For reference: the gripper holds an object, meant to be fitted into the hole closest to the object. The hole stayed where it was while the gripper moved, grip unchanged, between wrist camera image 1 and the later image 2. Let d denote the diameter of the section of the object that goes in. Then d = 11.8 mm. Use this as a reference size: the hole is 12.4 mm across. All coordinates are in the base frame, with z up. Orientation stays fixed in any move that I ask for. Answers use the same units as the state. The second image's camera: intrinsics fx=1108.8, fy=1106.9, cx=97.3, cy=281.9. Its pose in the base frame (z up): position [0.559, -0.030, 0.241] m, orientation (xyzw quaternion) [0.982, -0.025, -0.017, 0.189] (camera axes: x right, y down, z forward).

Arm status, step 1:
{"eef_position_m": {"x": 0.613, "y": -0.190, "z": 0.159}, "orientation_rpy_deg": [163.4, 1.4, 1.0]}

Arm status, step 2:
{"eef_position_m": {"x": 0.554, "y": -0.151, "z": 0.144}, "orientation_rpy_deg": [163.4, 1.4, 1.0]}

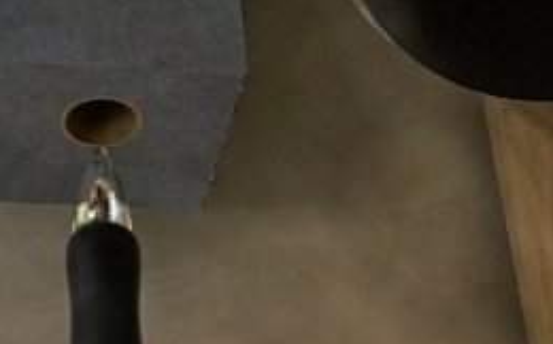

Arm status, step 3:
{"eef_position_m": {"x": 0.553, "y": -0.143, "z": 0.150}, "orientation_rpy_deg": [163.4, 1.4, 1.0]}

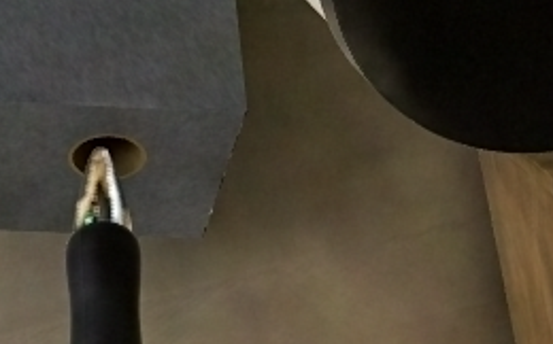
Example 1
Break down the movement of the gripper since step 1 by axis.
{"x": -0.060, "y": 0.047, "z": -0.009}
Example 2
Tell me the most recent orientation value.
[163.4, 1.4, 1.0]
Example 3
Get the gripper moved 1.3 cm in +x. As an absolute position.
{"x": 0.566, "y": -0.143, "z": 0.150}
